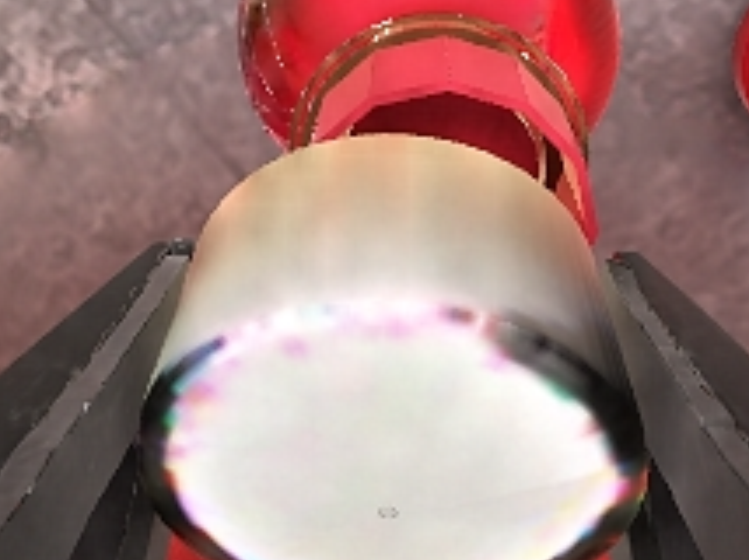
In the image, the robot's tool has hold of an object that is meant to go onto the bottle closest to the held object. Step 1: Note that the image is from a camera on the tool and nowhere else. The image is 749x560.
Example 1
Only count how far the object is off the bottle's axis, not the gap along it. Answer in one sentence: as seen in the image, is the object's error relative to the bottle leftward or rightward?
Its error is leftward.
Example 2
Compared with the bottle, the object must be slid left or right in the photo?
Right
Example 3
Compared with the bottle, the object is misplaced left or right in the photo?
Left
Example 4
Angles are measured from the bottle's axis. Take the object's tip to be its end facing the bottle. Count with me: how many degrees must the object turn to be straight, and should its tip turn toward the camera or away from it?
13.0 degrees, away from the camera.
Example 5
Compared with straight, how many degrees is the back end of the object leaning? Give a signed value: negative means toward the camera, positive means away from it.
+13.0°
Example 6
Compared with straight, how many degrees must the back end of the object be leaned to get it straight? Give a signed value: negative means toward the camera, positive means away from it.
-13.0°
